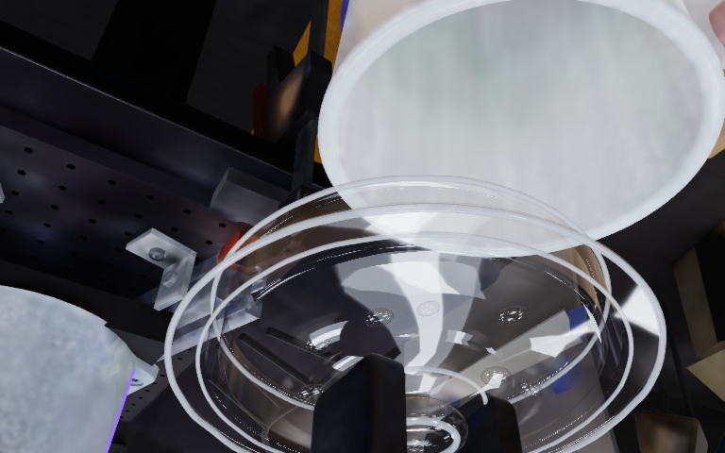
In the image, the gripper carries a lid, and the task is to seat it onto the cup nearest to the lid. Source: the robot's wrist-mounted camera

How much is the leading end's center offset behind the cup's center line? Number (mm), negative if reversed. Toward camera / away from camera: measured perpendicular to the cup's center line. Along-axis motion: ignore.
7.8

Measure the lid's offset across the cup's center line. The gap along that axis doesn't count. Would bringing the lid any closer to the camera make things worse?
No

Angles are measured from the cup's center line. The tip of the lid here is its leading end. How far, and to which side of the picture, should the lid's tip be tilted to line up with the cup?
4° to the right

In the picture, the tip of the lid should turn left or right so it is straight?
right

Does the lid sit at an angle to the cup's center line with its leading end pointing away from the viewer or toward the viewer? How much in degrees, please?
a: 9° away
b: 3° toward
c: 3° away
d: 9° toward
a
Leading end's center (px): (408, 321)
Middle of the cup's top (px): (511, 152)
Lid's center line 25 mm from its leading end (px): (414, 432)
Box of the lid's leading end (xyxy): [210, 173, 608, 418]
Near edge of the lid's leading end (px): (383, 174)
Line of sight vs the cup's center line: 48°
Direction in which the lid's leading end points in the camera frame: [0.00, -0.71, 0.71]
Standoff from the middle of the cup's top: 38.8 mm
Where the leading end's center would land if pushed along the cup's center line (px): (409, 180)
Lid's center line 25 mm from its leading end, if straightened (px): (406, 440)
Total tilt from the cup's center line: 10°
